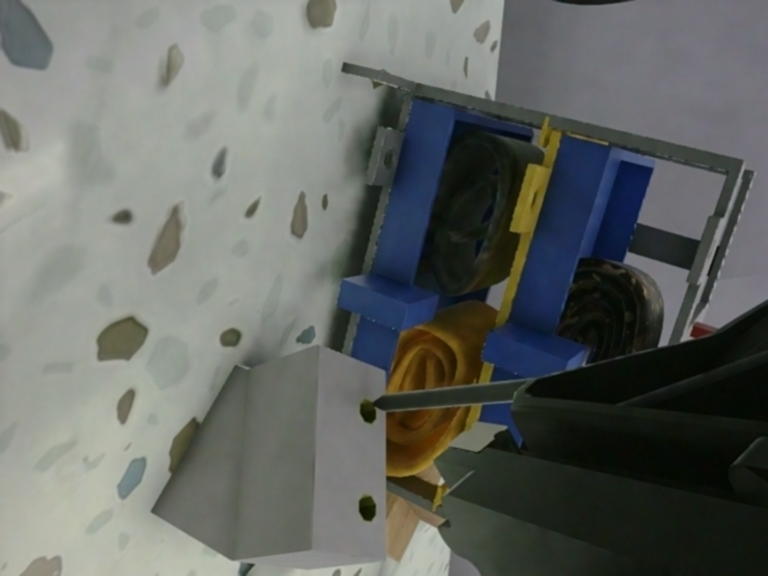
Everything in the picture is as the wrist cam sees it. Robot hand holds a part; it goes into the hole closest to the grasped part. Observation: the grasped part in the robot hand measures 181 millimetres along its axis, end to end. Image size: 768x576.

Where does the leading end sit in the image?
(374, 403)
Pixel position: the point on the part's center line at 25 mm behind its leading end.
(415, 400)
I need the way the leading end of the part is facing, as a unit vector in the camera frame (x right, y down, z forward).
[-0.58, 0.17, 0.79]
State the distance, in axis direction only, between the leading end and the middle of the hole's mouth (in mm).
3.7
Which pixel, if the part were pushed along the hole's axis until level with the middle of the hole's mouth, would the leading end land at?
(367, 405)
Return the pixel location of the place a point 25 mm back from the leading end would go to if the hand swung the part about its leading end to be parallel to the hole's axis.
(426, 389)
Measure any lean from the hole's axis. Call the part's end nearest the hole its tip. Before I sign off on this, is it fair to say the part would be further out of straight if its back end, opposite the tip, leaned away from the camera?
No
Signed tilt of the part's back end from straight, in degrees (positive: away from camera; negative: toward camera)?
-16°
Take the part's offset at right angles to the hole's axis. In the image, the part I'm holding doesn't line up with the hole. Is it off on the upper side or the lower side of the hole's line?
upper
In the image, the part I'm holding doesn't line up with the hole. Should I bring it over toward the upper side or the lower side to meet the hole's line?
lower
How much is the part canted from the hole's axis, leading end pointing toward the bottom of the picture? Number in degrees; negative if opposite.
-6
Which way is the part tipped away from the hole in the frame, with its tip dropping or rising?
rising
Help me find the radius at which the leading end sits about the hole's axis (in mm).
2.1
